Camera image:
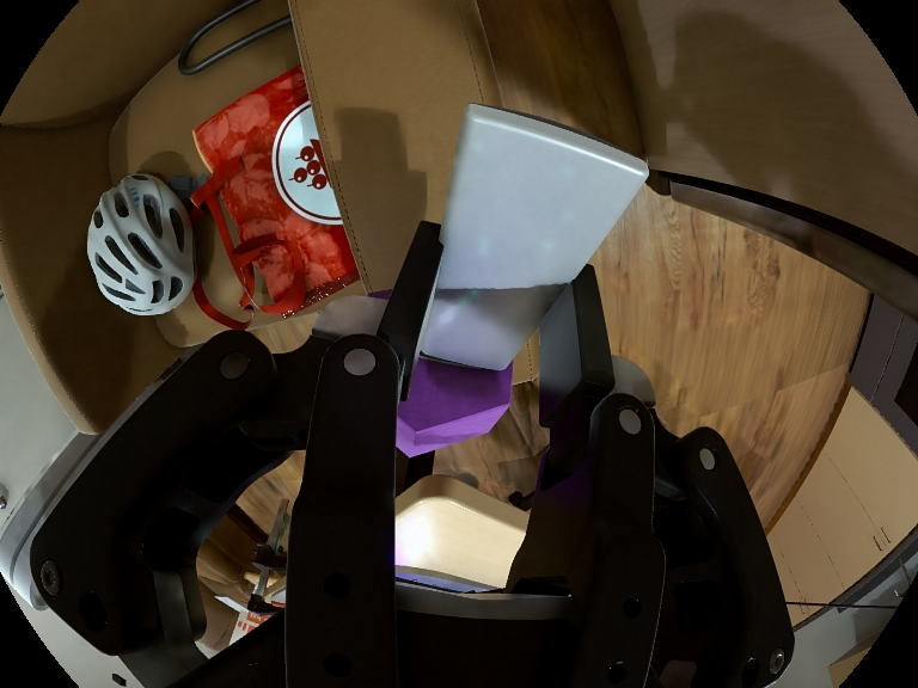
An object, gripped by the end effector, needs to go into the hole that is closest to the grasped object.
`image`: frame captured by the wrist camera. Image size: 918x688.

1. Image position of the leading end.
(464, 355)

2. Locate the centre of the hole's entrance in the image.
(434, 344)

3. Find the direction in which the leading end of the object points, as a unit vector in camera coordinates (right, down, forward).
[-0.16, 0.41, 0.90]

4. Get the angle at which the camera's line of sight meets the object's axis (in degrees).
25 degrees

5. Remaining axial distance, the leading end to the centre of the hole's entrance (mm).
1 mm

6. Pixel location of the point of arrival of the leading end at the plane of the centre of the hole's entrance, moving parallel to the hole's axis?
(463, 356)

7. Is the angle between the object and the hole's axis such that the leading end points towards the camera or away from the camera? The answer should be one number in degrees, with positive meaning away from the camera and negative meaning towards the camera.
9
